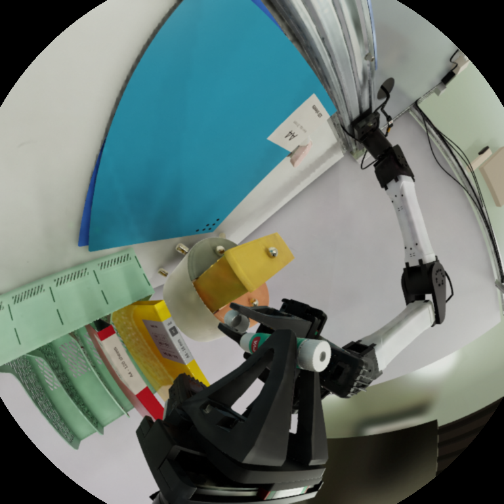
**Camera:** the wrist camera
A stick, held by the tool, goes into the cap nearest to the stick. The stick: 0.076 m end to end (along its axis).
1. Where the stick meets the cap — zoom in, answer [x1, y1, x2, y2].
[180, 290, 280, 390]
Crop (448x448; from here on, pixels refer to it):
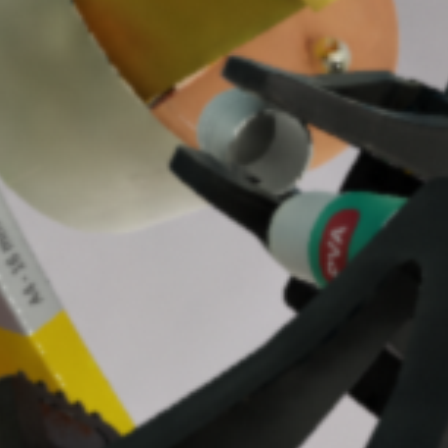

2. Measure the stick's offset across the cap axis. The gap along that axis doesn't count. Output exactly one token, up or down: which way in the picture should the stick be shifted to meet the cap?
up

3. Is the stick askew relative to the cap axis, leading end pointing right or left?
left

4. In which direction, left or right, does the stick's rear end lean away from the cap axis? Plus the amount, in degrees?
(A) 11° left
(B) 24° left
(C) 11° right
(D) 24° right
C

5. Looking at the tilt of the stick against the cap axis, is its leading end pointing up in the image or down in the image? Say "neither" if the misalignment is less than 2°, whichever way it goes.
down

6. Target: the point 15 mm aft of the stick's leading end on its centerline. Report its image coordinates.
[349, 244]

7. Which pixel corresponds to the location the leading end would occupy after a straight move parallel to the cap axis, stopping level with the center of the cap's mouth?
[264, 201]

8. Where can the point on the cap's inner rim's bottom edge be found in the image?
[270, 194]

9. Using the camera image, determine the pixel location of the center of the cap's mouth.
[270, 153]

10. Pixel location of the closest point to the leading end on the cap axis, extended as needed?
[307, 180]

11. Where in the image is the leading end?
[301, 232]

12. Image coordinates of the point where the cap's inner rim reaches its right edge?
[309, 148]

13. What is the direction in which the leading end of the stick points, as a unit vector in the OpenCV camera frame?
[-0.58, 0.22, 0.78]

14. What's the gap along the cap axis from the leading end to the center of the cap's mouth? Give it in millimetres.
18.5 mm

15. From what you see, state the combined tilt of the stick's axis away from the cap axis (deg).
15°

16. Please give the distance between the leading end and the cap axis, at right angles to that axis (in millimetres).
10.5 mm
